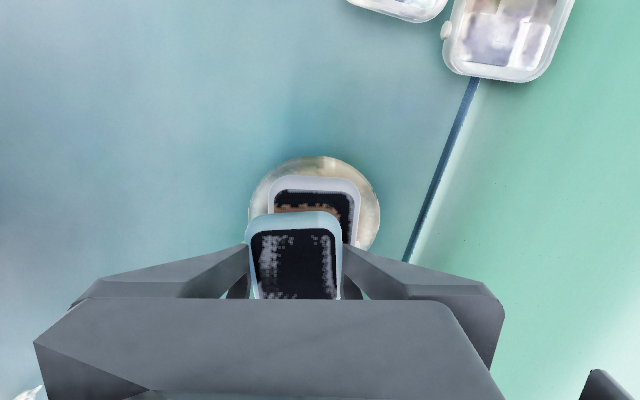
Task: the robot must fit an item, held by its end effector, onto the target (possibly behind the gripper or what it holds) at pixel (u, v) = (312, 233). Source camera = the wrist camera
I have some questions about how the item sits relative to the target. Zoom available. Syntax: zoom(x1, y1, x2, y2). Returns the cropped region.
zoom(250, 180, 440, 370)
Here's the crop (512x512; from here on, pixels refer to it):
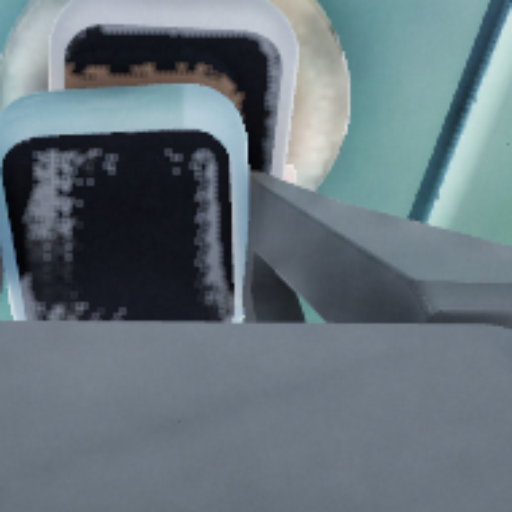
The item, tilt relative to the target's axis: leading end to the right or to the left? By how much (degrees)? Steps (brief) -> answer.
Leading end at (125, 207)
10 mm back along its center line: (123, 249)
If it were straight, that would be at (122, 247)
The difference has a component of 0.8 px to the right
At about 6.99 px/mm, that's 0.8 / 6.99 = 0.1 mm
Its rear end leans asin(0.1 / 10) = 1° that way, so its leading end points to the left
Answer: Left, 1 degree
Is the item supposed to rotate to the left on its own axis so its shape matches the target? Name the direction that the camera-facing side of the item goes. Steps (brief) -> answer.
Across its leading end, its midline runs from (5, 213) to (245, 200)
Matched to the target, that would run from (4, 203) to (244, 210)
So it's rolled about 6° to the left
Answer: No
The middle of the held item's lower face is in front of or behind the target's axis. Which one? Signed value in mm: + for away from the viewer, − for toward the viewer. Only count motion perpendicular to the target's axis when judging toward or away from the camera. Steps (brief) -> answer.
Leading end at (125, 207), target at (169, 145)
Gap along the axis ≈ 1.7 mm
Pushed straight on, it lands at (126, 200)
Its miss has a component of 57.1 px away from the viewer
Scale that way ≈ 5.57 px/mm
Offset = 57.1 / 5.57 = 10.3 mm
Answer: 10.3
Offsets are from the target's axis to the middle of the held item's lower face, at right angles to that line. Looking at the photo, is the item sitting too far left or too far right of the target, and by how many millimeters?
Too far left, 6.2 mm
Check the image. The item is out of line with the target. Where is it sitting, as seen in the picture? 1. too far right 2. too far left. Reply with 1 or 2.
2
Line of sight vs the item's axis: 37 degrees
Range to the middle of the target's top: 14.2 cm
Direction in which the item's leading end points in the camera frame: [-0.02, -0.46, 0.89]
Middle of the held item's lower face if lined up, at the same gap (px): (169, 151)
